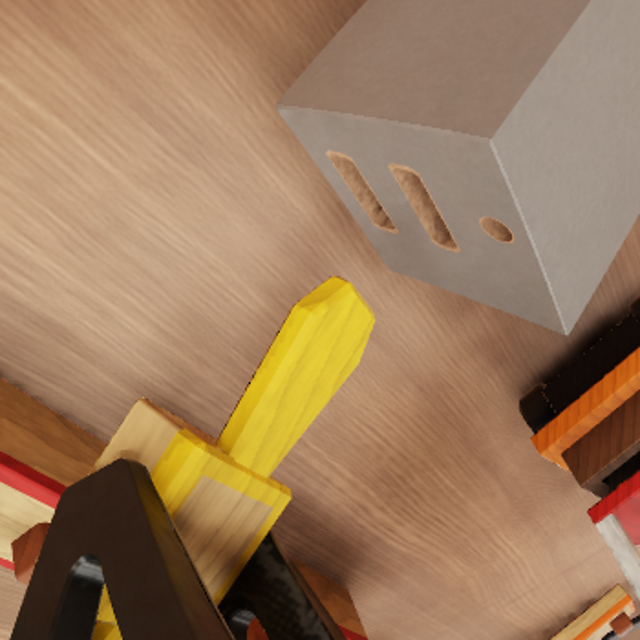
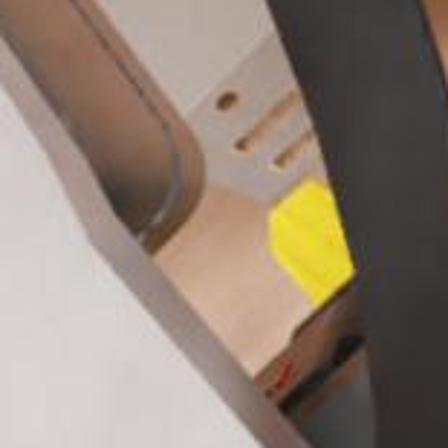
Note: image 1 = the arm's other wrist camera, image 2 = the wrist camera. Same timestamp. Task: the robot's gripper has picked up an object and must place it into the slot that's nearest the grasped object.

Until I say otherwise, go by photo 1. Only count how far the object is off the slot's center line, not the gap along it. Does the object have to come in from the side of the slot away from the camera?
No
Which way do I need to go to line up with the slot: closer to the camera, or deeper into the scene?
Deeper into the scene.
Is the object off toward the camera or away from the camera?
toward the camera
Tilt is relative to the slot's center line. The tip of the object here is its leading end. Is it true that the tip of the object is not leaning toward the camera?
No
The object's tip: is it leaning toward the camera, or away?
toward
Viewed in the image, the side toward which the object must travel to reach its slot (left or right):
Right
